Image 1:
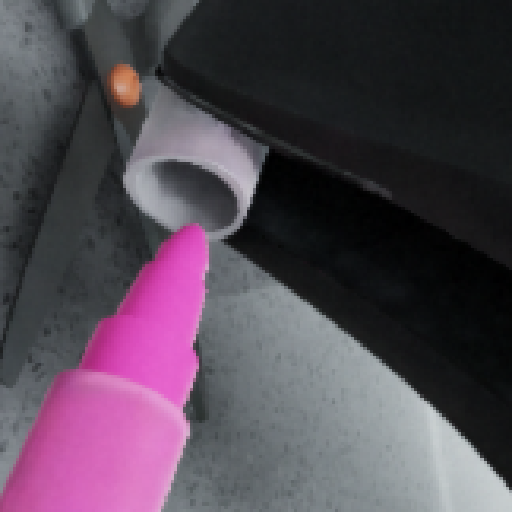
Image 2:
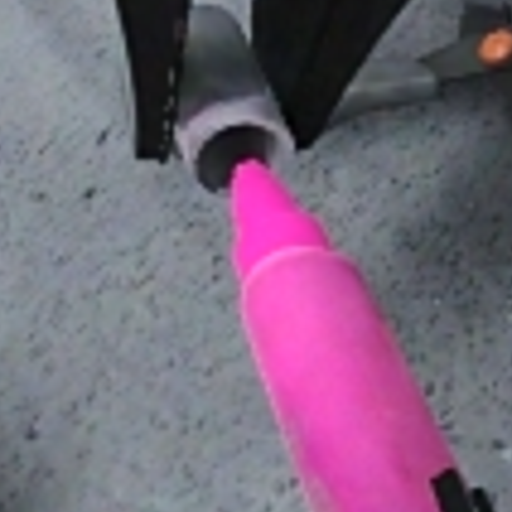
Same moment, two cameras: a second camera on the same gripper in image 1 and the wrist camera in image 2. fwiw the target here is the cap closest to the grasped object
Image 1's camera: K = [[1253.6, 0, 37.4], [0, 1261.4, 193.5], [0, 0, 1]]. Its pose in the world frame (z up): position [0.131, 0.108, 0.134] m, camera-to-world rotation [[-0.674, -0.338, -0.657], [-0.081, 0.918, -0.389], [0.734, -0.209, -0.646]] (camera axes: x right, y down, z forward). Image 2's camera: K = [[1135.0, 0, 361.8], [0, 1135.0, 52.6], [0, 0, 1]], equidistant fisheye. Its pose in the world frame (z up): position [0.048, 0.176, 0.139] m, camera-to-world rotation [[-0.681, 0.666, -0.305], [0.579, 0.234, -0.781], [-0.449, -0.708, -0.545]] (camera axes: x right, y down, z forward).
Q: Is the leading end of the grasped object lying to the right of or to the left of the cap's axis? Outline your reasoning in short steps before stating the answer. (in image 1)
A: Leading end at [196, 226], cap at [186, 197]
Gap along the axis ≈ 4.0 mm
Pushed straight in, it lands at [205, 200]
Its miss has a component of 19.1 px to the right
Scale that way ≈ 8.66 px/mm
Offset = 19.1 / 8.66 = 2.2 mm
Answer: Right

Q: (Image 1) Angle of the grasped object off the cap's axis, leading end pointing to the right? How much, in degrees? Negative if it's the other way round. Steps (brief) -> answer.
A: Leading end at [196, 226]
30 mm back along its center line: [104, 452]
If it were straight, that would be at [112, 452]
The difference has a component of 8.3 px to the left
At about 10.01 px/mm, that's 8.3 / 10.01 = 0.8 mm
Its back end leans asin(0.8 / 30) = 2° that way, so its leading end points to the right
Answer: +2

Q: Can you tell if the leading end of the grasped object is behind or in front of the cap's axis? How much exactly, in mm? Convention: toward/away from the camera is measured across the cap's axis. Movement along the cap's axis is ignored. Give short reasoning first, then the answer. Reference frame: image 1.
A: Image 1: leading end at [196, 226], cap at [186, 197]
Image 2: leading end at [245, 164], cap at [239, 161]
Let g be the gap along the axis, d the offset away from image 1's camera, and s the offset to the right in image 1
s ≈ 2.2 mm
In image 1 it looks 2.7 mm out along the axis: 0.79 g + 0.61 d - 0.01 s = 2.7
In image 2 it looks 0.6 mm across the axis (right is positive): 0.84 d + 0.55 s = 0.6
Solving: g = 4.0 mm, d = -0.7 mm
Answer: In front, 0.7 mm
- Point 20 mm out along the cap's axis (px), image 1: [133, 335]
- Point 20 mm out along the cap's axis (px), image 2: [276, 253]
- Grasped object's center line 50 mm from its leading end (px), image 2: [368, 456]
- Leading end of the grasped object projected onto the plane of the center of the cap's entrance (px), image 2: [239, 147]

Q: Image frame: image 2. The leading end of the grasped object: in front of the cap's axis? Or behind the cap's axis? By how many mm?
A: In front, 2.2 mm
